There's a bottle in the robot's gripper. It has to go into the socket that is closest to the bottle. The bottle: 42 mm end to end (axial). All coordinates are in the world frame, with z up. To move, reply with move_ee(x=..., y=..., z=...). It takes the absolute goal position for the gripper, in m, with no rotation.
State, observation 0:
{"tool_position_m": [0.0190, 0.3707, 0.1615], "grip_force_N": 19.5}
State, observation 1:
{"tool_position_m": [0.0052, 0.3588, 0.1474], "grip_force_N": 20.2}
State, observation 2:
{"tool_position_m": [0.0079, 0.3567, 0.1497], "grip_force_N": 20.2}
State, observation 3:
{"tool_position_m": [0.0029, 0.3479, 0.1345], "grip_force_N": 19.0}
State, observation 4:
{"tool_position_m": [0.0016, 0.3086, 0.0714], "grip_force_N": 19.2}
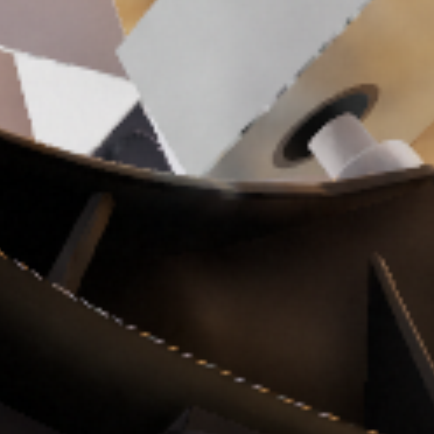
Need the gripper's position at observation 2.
[0.0079, 0.3567, 0.1497]
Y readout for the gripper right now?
0.3086
